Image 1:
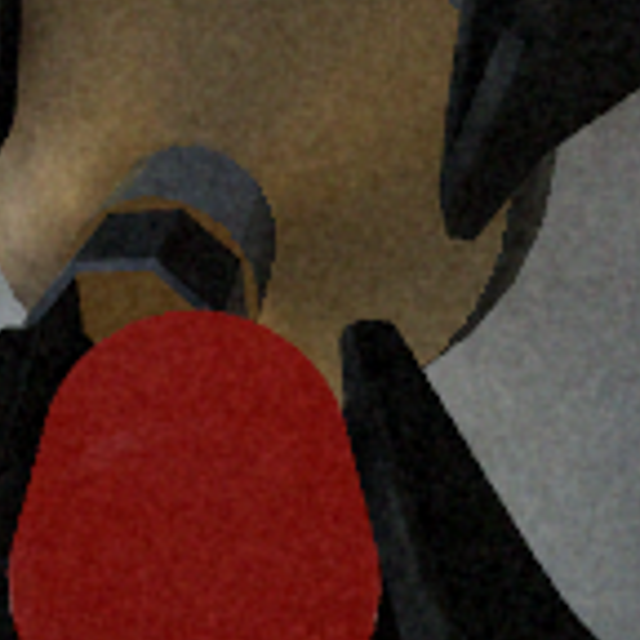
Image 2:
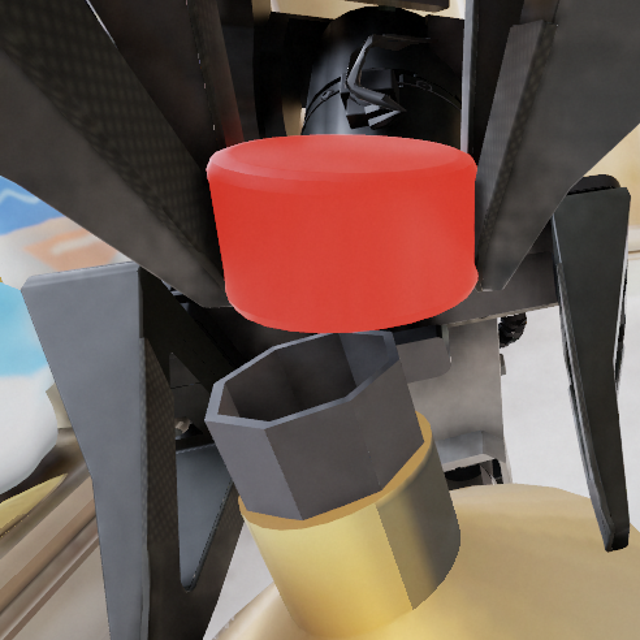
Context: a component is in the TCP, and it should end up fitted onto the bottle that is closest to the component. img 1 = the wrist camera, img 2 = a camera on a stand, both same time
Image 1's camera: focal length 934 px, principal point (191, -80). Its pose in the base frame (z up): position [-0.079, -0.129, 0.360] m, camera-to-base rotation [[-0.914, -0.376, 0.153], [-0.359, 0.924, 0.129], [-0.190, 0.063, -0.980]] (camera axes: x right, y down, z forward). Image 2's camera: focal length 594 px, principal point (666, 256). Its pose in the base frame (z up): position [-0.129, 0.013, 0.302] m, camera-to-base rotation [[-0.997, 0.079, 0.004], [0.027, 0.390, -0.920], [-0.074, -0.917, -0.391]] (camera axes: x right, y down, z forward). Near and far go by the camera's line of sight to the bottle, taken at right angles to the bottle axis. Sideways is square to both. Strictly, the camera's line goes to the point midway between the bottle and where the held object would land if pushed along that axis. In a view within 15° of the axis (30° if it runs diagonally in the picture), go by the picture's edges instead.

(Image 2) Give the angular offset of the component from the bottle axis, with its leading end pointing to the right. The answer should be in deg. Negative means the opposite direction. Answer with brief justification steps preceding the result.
Leading end at (363, 288)
20 mm back along its center line: (353, 151)
If it were straight, that would be at (322, 153)
The difference has a component of 29.6 px to the right
At about 8.35 px/mm, that's 29.6 / 8.35 = 3.5 mm
Its tail end leans asin(3.5 / 20) = 10° that way, so its leading end points to the left
Answer: -10
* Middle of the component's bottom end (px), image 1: (195, 449)
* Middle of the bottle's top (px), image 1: (125, 361)
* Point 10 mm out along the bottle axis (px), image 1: (101, 410)
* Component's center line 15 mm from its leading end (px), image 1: (194, 555)
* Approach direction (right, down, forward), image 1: [0.19, -0.06, 0.98]
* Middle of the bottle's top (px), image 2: (308, 371)
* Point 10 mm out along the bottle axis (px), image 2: (286, 312)
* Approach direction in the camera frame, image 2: [0.07, 0.92, 0.39]
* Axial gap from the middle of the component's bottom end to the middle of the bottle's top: 11.8 mm
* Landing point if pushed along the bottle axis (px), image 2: (384, 357)
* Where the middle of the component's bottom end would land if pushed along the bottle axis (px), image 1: (213, 387)
